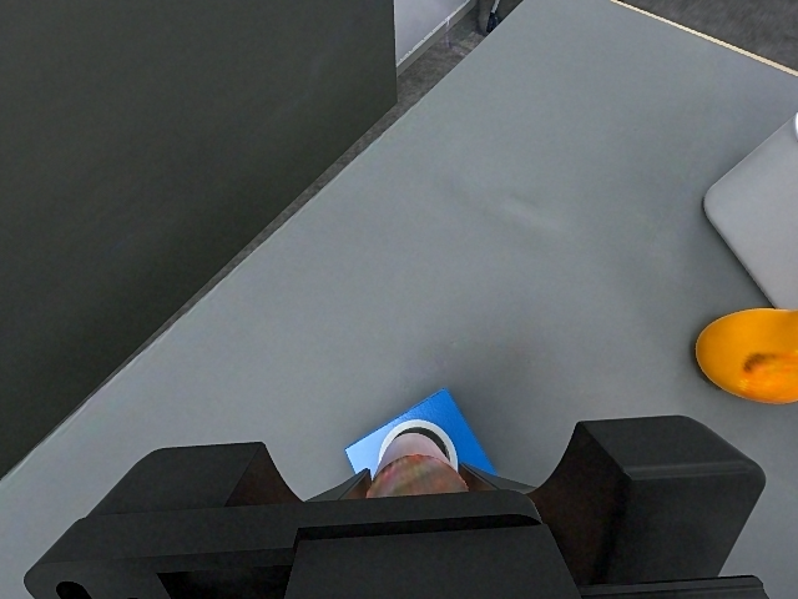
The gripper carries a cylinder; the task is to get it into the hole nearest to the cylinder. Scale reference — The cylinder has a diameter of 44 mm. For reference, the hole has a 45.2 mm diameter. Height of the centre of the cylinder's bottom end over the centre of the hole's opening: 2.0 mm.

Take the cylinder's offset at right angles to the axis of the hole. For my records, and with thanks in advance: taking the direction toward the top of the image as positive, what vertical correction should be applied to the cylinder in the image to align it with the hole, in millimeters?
+3.1 mm

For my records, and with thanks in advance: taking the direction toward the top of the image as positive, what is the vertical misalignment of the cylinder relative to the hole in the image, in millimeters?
-3.1 mm

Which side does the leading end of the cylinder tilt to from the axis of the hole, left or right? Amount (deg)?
0.6 degrees left

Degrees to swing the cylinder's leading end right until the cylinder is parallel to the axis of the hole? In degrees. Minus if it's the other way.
0.6

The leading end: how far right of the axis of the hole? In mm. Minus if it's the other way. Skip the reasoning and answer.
-3.5
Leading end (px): (412, 467)
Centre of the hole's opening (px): (417, 462)
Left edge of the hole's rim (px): (385, 462)
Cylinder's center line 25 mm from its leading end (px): (413, 476)
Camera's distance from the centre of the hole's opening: 23.5 cm
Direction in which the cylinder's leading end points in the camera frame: [0.02, 0.33, 0.94]
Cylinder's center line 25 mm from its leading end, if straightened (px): (413, 476)
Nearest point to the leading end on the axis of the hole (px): (417, 462)
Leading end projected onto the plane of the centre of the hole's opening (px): (412, 467)
